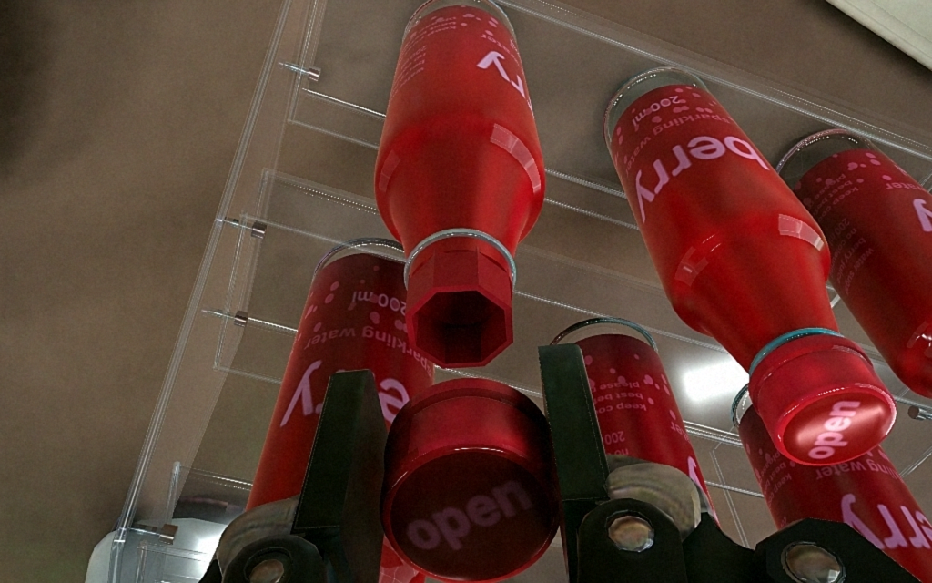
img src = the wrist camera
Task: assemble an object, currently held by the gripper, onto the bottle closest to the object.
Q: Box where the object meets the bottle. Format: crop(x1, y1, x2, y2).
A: crop(220, 153, 650, 583)
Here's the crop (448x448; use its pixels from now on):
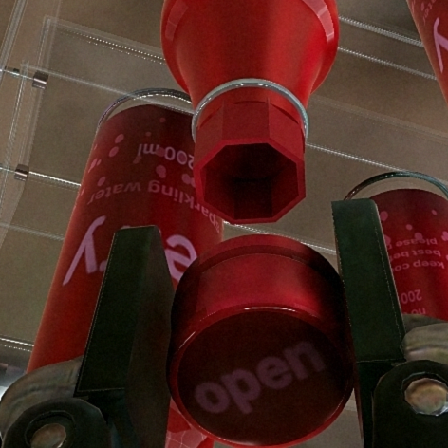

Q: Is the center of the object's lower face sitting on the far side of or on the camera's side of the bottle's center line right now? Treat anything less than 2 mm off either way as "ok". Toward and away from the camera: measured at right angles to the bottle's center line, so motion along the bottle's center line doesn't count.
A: ok

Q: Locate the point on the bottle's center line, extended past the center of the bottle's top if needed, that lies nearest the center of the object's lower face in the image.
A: [249, 309]

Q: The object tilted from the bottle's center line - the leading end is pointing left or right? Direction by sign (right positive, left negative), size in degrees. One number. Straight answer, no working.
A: 0

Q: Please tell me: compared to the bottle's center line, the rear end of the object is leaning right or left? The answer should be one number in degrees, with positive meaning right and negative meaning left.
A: 0

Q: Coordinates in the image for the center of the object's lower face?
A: [260, 311]

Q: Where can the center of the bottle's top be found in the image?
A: [249, 182]

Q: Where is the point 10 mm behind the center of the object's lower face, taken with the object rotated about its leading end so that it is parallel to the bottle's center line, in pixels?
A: [261, 360]

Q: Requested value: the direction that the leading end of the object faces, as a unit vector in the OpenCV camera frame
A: [0.00, -0.38, 0.93]

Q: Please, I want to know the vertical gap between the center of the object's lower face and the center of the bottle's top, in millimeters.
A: 33

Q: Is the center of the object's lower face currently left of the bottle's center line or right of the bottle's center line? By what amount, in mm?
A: 2 mm right

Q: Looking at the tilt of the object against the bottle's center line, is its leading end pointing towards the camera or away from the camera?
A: Away

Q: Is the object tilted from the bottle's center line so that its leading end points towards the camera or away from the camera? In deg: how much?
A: 14° away

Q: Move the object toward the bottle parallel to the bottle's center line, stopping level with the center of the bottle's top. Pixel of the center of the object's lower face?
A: [258, 184]
